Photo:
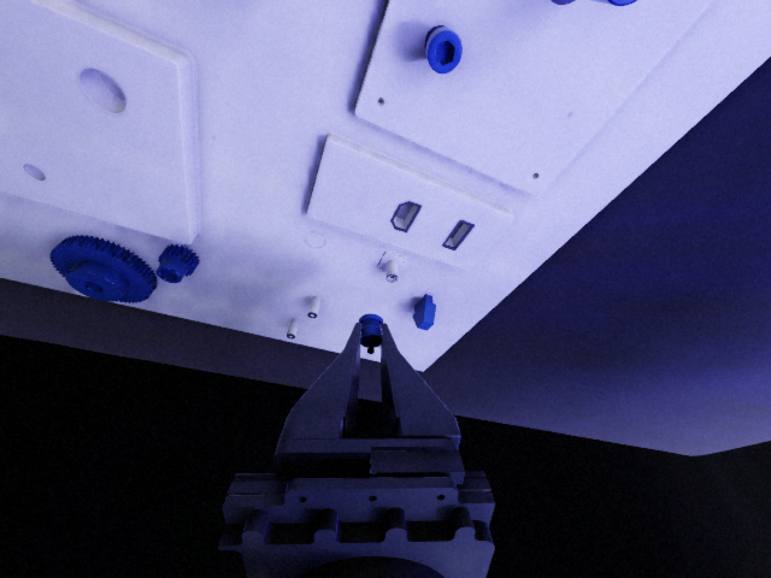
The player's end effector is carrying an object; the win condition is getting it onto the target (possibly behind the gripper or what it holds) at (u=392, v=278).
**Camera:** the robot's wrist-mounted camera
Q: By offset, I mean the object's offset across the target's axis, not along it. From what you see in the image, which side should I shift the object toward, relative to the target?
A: The right
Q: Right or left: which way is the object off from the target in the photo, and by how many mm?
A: Left, 12.7 mm
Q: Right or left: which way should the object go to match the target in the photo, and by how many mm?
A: Right, 12.7 mm
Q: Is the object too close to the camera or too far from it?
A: Too close
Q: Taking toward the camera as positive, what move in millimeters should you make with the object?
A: -4.6 mm
